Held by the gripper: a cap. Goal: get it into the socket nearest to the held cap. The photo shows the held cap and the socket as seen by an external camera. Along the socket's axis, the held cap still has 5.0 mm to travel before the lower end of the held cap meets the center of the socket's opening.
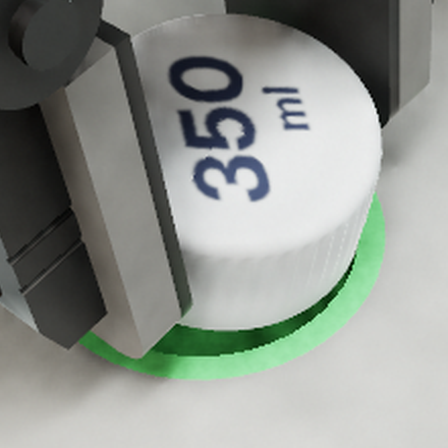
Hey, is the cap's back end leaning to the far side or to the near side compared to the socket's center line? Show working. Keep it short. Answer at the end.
If it were straight, the cap would be seen about 42° from end-on
It's seen about 35° from end-on
Its back end leans 42 - 35 = 7° to the near side, so its lower end points to the far side
Final answer: Near side
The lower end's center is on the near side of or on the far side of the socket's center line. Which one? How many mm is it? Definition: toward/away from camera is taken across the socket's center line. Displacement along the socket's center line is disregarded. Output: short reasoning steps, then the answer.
Lower end at (219,207), socket at (206,232)
Gap along the axis ≈ 5.0 mm
Pushed straight in, it lands at (222,238)
Its miss has a component of 8.1 px to the near side
Scale that way ≈ 7.08 px/mm
Offset = 8.1 / 7.08 = 1.1 mm
Final answer: Near side, 1.1 mm
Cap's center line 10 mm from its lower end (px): (227,150)
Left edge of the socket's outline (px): (56,247)
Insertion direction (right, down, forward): [0.08, 0.64, 0.76]
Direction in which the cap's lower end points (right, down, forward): [-0.06, 0.54, 0.84]
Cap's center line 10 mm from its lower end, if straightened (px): (213,140)
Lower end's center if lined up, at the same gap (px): (203,201)
